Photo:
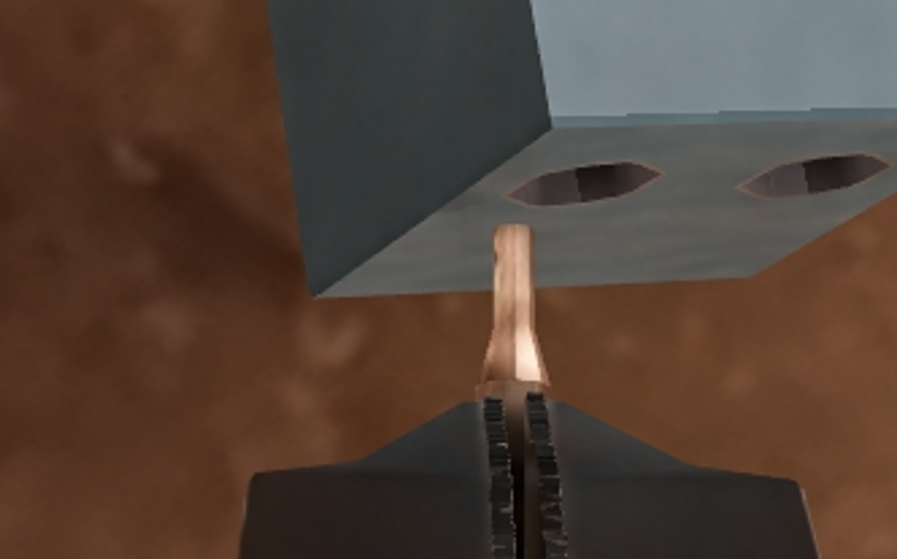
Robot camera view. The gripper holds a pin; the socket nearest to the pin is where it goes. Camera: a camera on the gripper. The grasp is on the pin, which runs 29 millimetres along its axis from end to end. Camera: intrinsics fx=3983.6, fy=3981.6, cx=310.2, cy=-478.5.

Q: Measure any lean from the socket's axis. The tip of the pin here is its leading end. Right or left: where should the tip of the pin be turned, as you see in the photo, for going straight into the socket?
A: left

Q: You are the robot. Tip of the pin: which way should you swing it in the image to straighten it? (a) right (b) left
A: b

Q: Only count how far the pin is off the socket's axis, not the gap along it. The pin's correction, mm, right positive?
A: 5 mm

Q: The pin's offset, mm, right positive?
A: -5 mm

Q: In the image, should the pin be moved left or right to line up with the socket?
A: Right

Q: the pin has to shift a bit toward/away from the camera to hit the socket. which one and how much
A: away, 3 mm

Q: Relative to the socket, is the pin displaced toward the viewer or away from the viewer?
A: Toward the viewer
